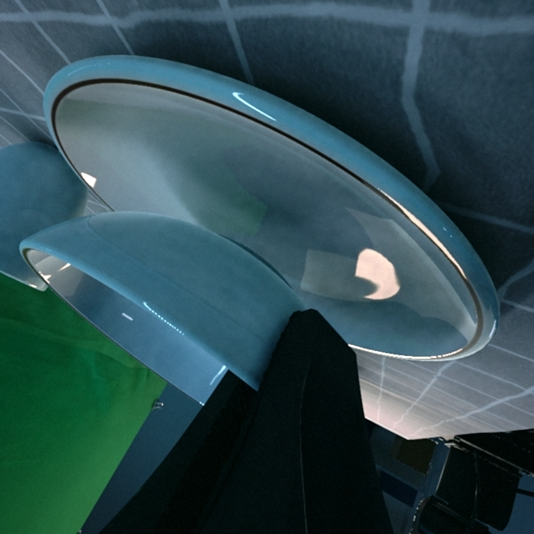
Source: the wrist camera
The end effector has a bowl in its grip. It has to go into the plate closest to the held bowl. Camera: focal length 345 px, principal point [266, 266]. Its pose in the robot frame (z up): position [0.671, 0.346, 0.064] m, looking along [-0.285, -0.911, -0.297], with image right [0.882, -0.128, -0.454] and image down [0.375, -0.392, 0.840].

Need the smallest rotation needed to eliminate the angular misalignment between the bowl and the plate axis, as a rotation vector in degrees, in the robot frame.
[12, 3, 0]

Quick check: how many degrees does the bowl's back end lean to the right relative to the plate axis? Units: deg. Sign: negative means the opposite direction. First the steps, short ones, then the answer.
Leading end at [241, 279]
30 mm back along its center line: [198, 338]
If it were straight, that would be at [205, 344]
The difference has a component of 8.8 px to the left
At about 2.57 px/mm, that's 8.8 / 2.57 = 3.4 mm
Its back end leans asin(3.4 / 30) = 7° that way, so its leading end points to the right
Final answer: -7

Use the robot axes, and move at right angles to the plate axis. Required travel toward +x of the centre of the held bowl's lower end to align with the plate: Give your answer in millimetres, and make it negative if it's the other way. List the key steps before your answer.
Move to the right ≈ 0.2 mm, along [0.94, -0.34, 0.00]
Move further from the camera ≈ 0.2 mm, along [-0.34, -0.94, 0.00]
x: 0.2 × 0.94 + 0.2 × -0.34 = 0.1 mm
Final answer: 0.1

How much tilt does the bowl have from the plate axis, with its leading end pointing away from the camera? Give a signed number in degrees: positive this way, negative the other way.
10

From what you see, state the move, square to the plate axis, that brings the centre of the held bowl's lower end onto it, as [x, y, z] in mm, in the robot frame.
[0.1, -0.3, 0.0]

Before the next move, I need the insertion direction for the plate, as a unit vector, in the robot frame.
[0.00, 0.00, -1.00]

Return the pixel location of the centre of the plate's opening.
[251, 262]

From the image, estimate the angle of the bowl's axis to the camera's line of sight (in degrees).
66°

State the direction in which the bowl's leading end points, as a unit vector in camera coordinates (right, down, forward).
[0.51, -0.72, 0.47]

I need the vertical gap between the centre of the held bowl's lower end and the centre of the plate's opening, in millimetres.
9.2 mm

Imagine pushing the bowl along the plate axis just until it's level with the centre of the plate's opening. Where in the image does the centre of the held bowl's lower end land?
[251, 261]

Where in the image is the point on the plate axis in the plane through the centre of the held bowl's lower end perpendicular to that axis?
[241, 280]
